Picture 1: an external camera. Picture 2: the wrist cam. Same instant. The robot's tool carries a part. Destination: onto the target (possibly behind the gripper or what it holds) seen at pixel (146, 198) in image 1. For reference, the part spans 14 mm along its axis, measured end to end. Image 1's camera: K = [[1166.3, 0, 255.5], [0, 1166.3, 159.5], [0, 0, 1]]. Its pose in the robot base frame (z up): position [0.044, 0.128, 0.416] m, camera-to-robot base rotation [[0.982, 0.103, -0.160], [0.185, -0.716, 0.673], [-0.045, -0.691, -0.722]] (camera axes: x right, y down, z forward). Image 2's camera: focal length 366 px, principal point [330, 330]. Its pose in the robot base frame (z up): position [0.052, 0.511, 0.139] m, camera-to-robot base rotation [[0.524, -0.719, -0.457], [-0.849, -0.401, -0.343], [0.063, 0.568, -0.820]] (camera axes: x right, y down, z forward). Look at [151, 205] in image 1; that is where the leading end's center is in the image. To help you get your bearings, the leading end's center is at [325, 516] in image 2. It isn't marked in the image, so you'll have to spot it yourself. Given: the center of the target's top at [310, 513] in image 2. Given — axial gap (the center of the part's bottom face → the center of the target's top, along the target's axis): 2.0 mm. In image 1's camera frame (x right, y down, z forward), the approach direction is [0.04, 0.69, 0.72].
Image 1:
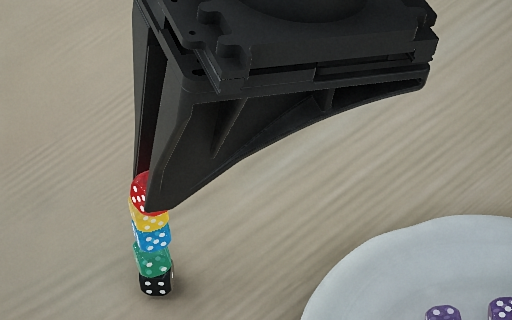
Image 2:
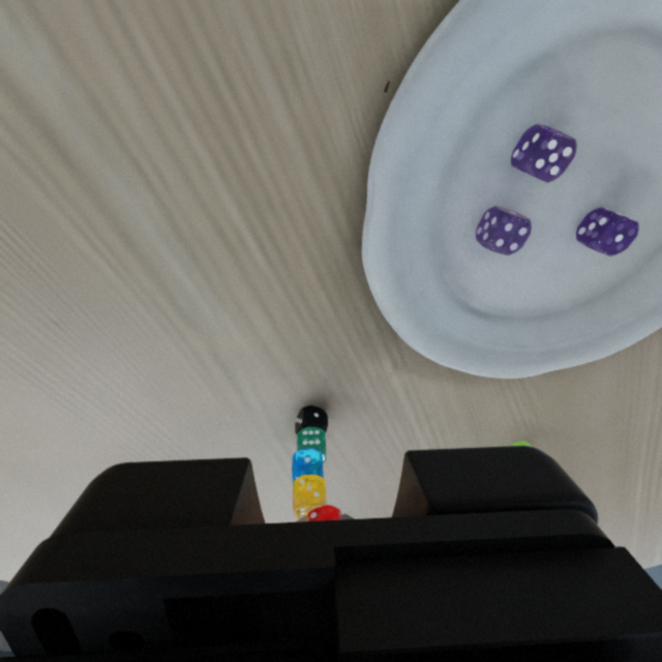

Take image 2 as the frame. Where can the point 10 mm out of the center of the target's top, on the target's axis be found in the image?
[310, 538]
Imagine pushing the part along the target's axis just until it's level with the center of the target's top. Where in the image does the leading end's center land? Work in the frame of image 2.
[325, 512]
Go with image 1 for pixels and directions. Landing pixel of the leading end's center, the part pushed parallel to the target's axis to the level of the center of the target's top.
[151, 208]
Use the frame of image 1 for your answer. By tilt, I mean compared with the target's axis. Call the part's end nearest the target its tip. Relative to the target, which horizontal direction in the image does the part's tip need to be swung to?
Right
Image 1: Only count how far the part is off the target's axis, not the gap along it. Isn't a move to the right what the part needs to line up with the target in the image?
No
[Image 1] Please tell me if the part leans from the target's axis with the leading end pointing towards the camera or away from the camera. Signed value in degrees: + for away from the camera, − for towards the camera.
-3.1
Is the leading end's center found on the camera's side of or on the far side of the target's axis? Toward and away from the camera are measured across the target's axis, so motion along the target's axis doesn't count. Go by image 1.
Camera's side
